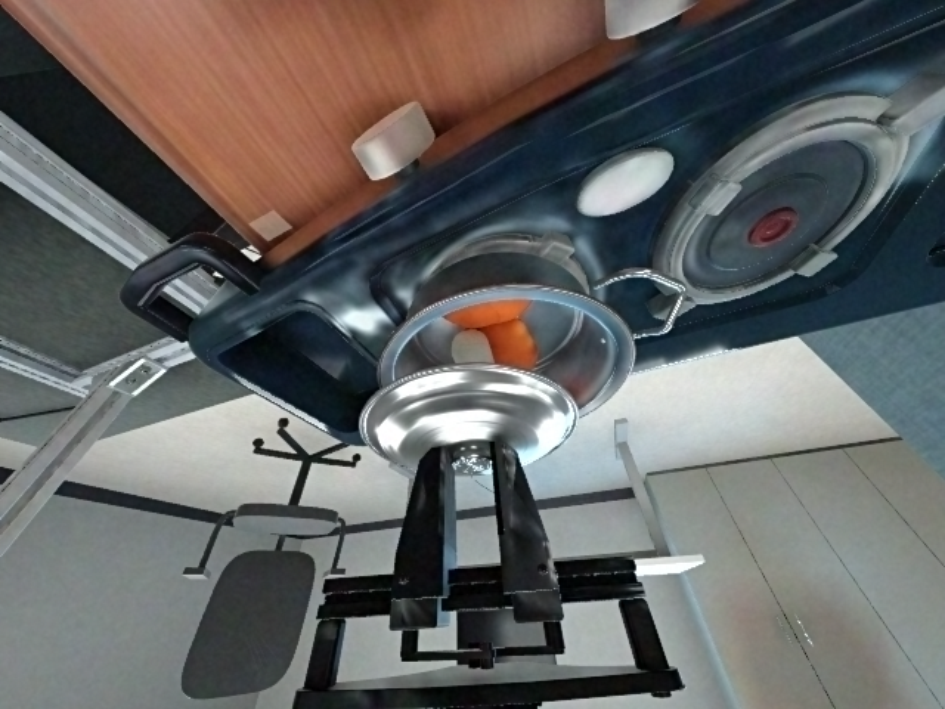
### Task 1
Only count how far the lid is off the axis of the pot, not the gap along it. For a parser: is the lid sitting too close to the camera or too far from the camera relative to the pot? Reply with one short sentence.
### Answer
It is too far from the camera.
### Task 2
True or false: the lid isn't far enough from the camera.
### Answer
False
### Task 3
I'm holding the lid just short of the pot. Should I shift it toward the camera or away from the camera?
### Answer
I should shift it toward the camera.
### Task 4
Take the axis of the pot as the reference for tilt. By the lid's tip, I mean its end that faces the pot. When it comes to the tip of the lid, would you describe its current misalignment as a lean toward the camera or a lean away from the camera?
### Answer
Away
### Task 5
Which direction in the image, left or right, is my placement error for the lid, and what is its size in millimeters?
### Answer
Left, 15.7 mm
